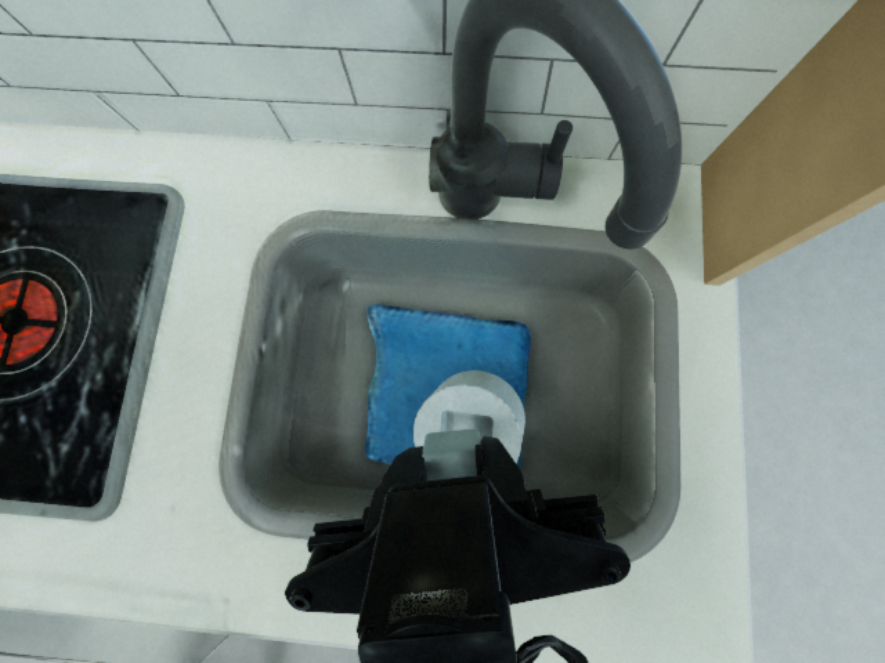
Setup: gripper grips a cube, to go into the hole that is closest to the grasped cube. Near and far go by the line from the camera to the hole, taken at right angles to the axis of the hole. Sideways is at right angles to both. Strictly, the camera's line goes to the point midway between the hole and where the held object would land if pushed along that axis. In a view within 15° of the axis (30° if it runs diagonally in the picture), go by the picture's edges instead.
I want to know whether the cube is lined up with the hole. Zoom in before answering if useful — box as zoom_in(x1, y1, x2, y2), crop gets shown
zoom_in(370, 340, 520, 490)
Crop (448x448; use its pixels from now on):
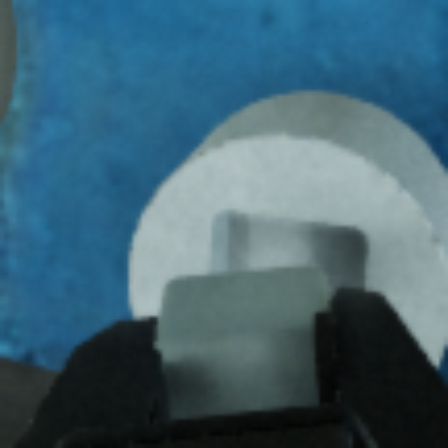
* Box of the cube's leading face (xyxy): [163, 259, 340, 421]
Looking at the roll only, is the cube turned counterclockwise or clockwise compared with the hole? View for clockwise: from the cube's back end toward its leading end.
Counterclockwise
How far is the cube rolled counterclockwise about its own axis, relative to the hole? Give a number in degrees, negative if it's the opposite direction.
9.9
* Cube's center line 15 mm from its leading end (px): (251, 388)
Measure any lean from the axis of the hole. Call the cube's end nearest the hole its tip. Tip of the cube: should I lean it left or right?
Right.
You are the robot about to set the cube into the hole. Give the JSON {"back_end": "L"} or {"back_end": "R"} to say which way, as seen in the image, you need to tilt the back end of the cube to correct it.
{"back_end": "L"}
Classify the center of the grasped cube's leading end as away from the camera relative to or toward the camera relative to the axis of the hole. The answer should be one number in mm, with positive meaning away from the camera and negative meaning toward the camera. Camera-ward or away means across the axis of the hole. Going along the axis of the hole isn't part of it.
-3.7
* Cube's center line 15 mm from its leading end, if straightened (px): (230, 383)
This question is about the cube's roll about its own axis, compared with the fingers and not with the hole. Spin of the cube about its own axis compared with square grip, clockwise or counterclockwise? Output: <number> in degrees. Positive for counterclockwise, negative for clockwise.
-1.2
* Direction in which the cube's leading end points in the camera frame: [0.04, -0.18, 0.98]
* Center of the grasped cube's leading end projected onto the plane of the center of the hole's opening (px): (288, 273)
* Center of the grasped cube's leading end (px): (252, 341)
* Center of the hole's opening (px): (284, 293)
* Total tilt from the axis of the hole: 11.6°
